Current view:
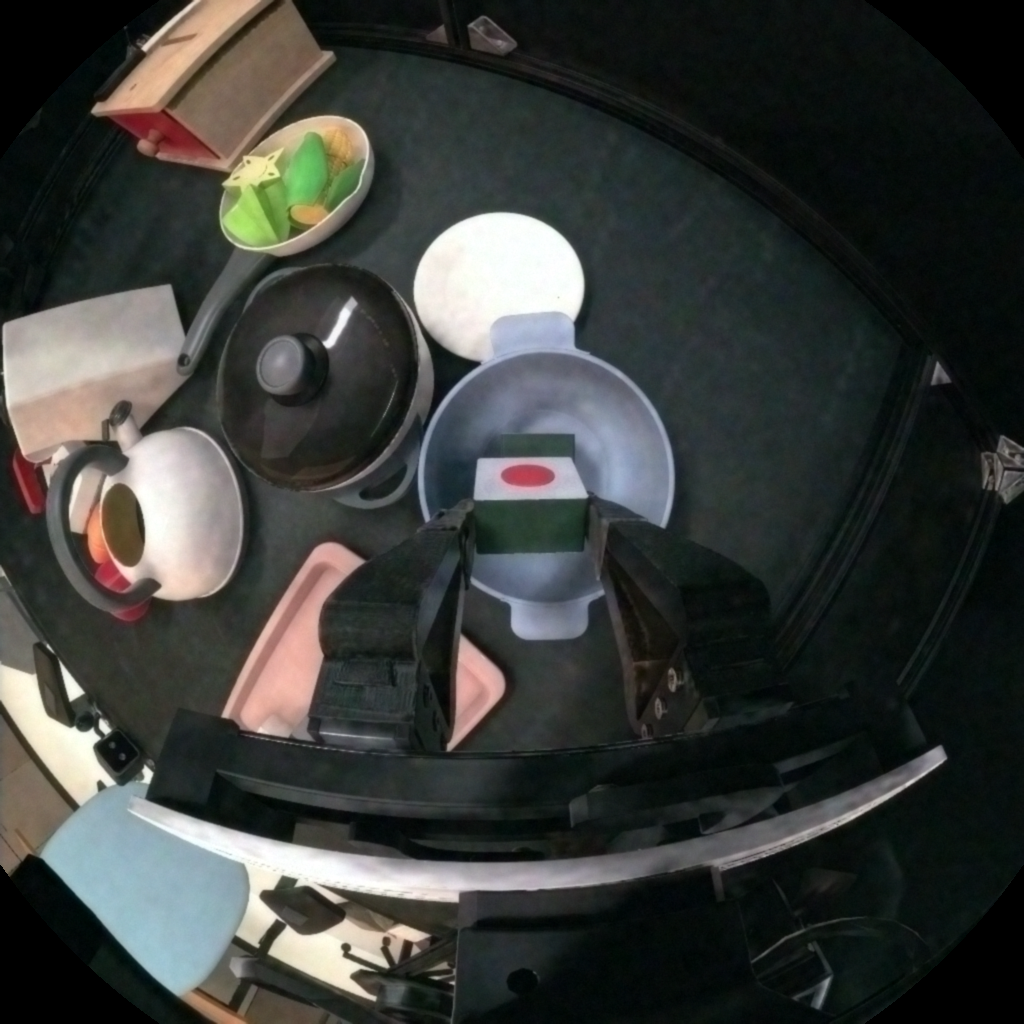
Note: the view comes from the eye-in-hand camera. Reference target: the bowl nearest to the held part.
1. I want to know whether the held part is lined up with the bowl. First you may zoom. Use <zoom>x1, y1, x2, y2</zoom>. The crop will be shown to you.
<zoom>230, 300, 690, 760</zoom>
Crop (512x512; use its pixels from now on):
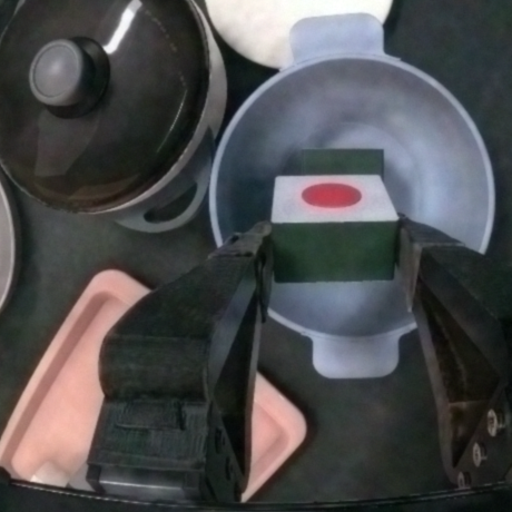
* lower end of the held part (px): (327, 202)
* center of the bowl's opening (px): (354, 199)
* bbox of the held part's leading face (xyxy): [275, 174, 379, 228]
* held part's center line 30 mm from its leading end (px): (333, 243)
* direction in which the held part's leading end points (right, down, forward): [-0.03, -0.47, 0.88]
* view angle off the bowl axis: 3.6°
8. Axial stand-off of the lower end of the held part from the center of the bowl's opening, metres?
Can't tell exactly when looking along the axis: probably 0.0120 to 0.0320 m. A side view would help.
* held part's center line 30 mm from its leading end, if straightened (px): (326, 207)
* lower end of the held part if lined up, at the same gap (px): (357, 202)
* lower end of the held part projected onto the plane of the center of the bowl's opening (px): (328, 199)
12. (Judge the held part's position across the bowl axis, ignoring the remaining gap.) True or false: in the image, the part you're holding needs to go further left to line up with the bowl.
False
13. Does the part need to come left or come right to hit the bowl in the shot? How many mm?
Right, 10.5 mm
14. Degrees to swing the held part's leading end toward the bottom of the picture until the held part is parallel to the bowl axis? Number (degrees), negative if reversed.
21.1
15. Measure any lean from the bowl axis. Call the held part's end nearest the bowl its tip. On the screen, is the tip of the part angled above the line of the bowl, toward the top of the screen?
Yes
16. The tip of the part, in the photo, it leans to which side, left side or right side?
left
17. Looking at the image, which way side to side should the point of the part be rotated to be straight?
Right
